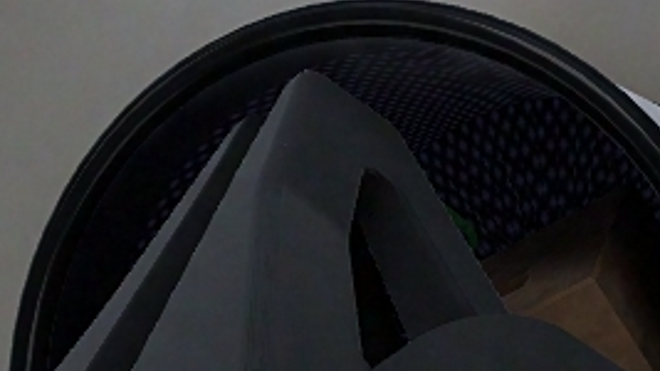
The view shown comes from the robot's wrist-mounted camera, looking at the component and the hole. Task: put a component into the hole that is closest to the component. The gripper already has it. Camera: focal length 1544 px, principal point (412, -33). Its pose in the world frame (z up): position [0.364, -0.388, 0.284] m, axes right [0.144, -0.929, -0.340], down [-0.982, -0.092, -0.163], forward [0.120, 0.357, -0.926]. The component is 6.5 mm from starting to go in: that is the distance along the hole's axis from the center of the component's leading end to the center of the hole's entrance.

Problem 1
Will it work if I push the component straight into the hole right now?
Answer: Not yet. Tilt the component's rear end 16 deg right and 18 deg away from the camera, pivoting on its leading end. Turn it 11 deg counterclockwise, as seen from its rear end. Move the component 4.0 mm away from the camera. Then push it straight in.

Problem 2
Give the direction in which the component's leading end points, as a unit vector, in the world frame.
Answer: [-0.48, -0.58, -0.66]

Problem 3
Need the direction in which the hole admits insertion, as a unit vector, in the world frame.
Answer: [-0.75, -0.57, -0.35]

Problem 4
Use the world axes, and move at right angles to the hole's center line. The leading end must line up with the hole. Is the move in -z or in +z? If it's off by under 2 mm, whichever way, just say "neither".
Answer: -z

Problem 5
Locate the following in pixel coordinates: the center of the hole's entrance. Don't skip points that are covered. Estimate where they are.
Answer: (489, 297)

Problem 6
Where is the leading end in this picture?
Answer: (467, 255)

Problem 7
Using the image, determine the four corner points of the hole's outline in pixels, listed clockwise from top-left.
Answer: (455, 308), (534, 267), (525, 285), (445, 327)

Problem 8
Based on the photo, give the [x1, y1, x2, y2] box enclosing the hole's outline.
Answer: [445, 267, 534, 327]

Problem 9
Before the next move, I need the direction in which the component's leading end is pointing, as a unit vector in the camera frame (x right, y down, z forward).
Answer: [0.70, 0.63, 0.34]

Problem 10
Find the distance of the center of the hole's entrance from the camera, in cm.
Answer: 19.0 cm

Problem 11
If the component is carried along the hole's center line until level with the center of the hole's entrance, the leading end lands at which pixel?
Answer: (497, 301)
